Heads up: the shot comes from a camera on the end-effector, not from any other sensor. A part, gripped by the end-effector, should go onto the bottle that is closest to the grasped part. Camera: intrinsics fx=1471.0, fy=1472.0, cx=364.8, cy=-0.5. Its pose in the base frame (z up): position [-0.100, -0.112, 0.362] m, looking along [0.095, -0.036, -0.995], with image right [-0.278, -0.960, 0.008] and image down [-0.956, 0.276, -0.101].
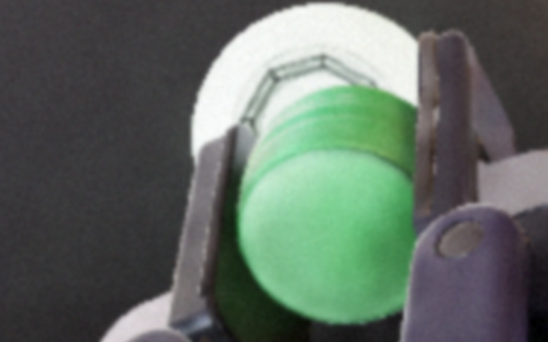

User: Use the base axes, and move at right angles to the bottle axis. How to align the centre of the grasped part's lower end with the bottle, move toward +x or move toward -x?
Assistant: +x

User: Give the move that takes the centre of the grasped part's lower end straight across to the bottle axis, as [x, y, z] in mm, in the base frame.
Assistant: [6.9, 3.6, 0.0]

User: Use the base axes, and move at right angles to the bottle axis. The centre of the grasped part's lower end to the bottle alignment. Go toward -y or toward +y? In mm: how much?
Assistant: +y, 3.6 mm

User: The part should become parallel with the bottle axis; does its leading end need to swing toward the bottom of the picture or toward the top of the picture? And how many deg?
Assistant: down, 24.7 degrees

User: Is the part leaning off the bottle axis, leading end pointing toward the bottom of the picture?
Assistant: no
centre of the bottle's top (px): (314, 129)
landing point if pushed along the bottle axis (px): (353, 170)
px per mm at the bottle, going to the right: 7.2

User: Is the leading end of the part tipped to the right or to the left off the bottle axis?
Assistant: right
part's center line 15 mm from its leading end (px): (342, 226)
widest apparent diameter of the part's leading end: 200 px
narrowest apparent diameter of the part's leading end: 177 px
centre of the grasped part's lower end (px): (353, 172)

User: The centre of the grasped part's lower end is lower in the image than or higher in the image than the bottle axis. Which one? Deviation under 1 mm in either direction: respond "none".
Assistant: lower
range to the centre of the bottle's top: 20.4 cm
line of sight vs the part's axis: 26.1 degrees

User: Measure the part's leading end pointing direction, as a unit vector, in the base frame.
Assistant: [0.38, -0.20, -0.90]

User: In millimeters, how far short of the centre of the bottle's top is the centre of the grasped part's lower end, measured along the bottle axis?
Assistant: Unclear from nearly end-on: roughly 10 to 31 mm. A side view would help.
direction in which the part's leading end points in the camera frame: [0.08, -0.32, 0.94]
